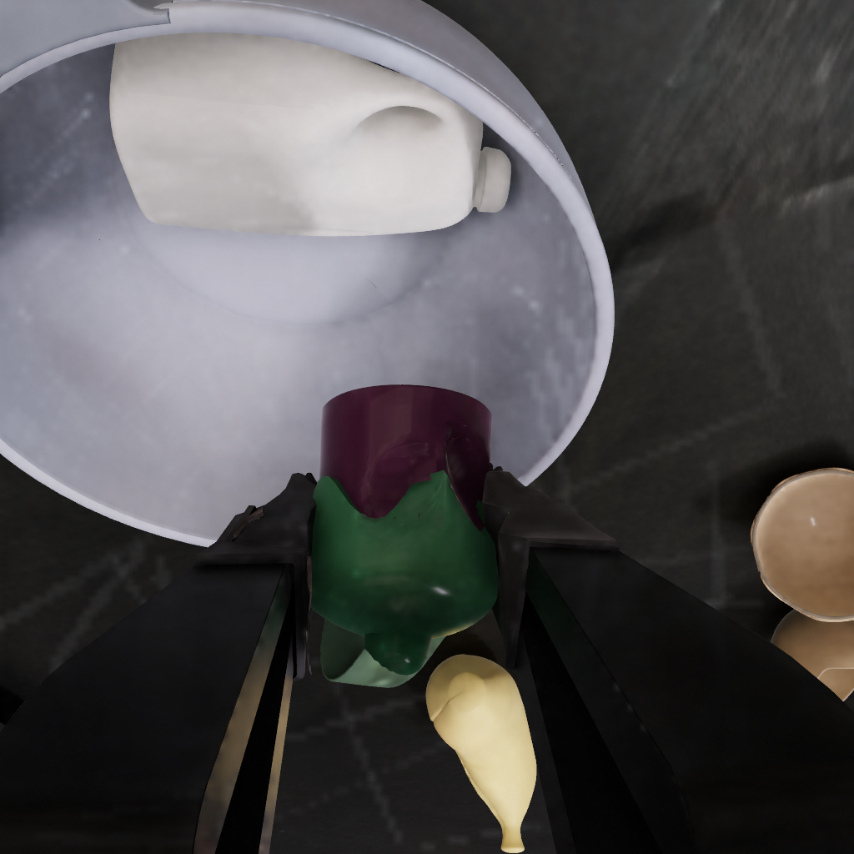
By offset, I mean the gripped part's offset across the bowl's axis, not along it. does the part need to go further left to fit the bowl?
yes
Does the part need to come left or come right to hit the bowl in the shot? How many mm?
Left, 24.0 mm
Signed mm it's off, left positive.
-24.0 mm
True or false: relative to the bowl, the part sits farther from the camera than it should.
False
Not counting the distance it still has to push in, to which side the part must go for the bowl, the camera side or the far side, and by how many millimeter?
To the far side, 6.5 mm.
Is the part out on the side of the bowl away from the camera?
No
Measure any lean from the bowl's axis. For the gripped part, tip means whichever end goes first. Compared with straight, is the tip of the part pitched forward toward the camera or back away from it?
The tip is pitched forward toward the camera.
